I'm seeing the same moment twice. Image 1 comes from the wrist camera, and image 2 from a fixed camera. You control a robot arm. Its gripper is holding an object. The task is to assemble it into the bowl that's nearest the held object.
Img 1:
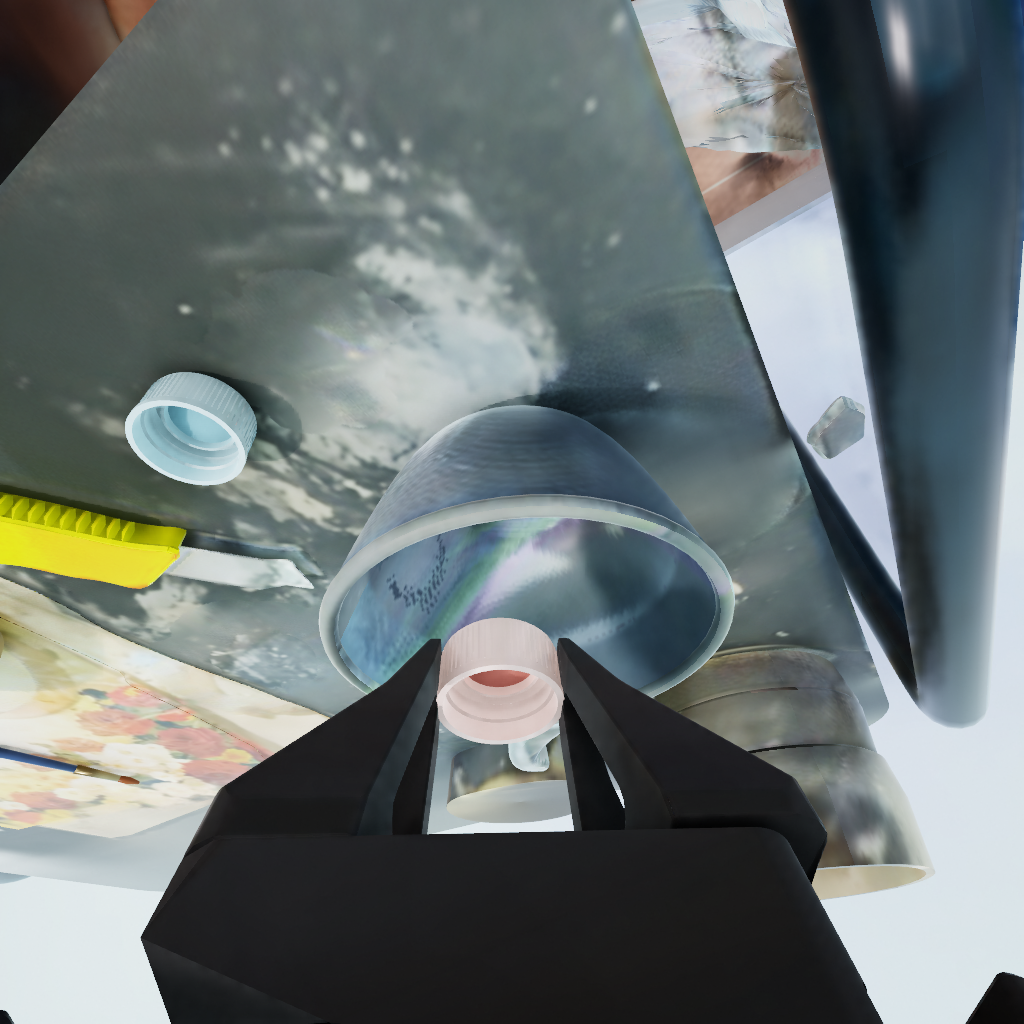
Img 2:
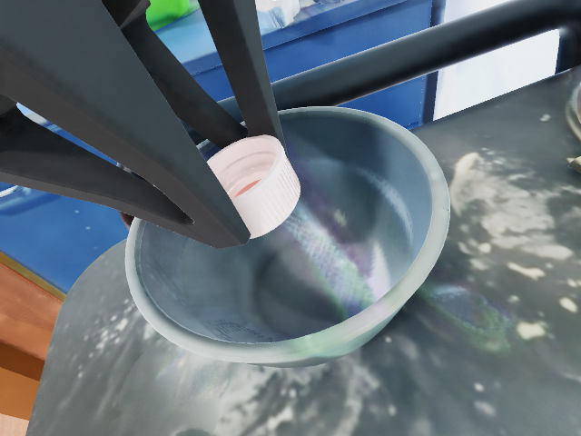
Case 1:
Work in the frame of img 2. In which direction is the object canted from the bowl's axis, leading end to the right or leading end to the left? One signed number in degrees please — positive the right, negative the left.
+10
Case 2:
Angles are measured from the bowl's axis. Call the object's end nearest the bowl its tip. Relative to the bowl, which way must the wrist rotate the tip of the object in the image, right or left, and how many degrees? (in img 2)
Left, 10 degrees
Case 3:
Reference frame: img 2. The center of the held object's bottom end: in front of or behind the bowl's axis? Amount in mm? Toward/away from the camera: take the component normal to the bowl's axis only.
6 mm in front
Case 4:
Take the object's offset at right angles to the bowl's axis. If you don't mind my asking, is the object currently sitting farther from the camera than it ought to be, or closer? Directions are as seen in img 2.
closer
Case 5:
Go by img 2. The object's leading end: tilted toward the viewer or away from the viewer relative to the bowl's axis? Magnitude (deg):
6 degrees toward
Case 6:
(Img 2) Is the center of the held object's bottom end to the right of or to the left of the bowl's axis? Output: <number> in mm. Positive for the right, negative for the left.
-6
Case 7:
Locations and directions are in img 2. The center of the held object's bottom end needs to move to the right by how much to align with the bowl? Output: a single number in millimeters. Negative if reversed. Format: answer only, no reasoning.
+6
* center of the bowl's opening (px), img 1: [528, 647]
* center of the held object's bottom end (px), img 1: [499, 655]
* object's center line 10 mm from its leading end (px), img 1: [499, 686]
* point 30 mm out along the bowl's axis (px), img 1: [537, 761]
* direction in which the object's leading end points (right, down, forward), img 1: [-0.04, -0.57, 0.82]
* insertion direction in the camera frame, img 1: [-0.05, -0.72, 0.69]
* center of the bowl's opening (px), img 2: [274, 193]
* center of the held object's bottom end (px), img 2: [259, 205]
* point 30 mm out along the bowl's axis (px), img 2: [246, 118]
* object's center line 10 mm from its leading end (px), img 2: [244, 183]
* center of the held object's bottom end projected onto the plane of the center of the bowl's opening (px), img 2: [261, 210]
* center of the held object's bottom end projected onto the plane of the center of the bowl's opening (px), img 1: [498, 645]
